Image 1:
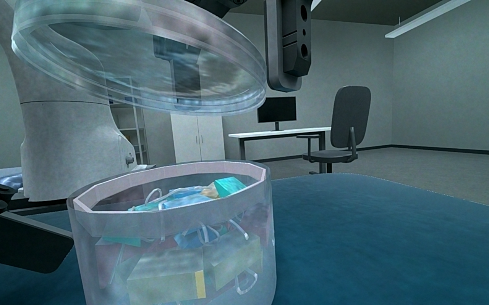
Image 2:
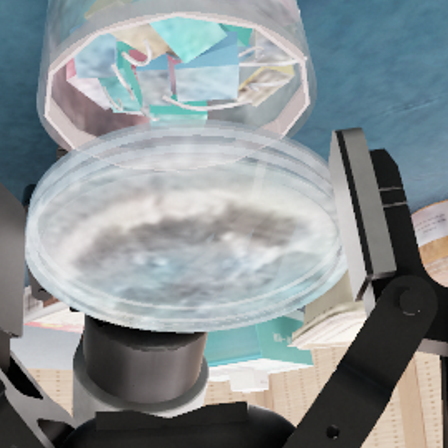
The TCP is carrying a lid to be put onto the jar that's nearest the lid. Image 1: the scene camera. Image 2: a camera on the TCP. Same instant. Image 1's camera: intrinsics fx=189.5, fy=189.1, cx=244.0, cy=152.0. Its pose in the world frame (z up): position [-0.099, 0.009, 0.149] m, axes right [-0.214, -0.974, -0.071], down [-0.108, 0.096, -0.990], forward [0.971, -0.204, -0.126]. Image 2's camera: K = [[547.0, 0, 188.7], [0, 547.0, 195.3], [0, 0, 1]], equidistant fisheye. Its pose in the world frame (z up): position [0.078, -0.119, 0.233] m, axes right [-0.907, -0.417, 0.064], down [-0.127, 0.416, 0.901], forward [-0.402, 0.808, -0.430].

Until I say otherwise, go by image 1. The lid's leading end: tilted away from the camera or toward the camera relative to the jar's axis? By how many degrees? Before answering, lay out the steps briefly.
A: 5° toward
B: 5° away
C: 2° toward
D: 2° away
If it were straight, the lid would be seen about 101° from end-on
It's seen about 106° from end-on
Its tail end leans 106 - 101 = 5° away from the camera, so its leading end points toward the camera
Answer: A
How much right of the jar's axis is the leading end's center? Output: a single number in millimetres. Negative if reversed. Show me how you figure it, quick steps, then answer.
Leading end at (166, 93), jar at (183, 176)
Gap along the axis ≈ 45.2 mm
Pushed straight on, it lands at (177, 178)
Its miss has a component of 7.0 px left
Scale that way ≈ 1.91 px/mm
Offset = 7.0 / 1.91 = 3.7 mm
Answer: -3.7
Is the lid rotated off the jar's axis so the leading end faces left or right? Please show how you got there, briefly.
Leading end at (166, 93)
10 mm back along its center line: (168, 74)
If it were straight, that would be at (164, 73)
The difference has a component of 3.8 px right
At about 2.1 px/mm, that's 3.8 / 2.1 = 1.8 mm
Its tail end leans asin(1.8 / 10) = 10° that way, so its leading end points left
Answer: left
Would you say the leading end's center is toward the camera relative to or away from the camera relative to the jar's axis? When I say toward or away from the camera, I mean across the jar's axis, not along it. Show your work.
Image 1: leading end at (166, 93), jar at (183, 176)
Image 2: leading end at (189, 233), jar at (177, 108)
Let g be the gap along the axis, d the offset away from image 1's camera, and s the offset to the right in image 1
s ≈ -3.6 mm
In image 1 it looks 43.6 mm out along the axis: 0.98 g + 0.22 d = 43.6
In image 2 it looks 1.2 mm across the axis (right is positive): -0.95 d + 0.31 s = 1.2
Solving: g = 45.0 mm, d = -2.4 mm
Answer: toward
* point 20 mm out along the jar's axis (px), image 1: (179, 141)
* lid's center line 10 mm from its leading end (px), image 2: (190, 261)
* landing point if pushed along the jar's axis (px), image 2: (181, 114)
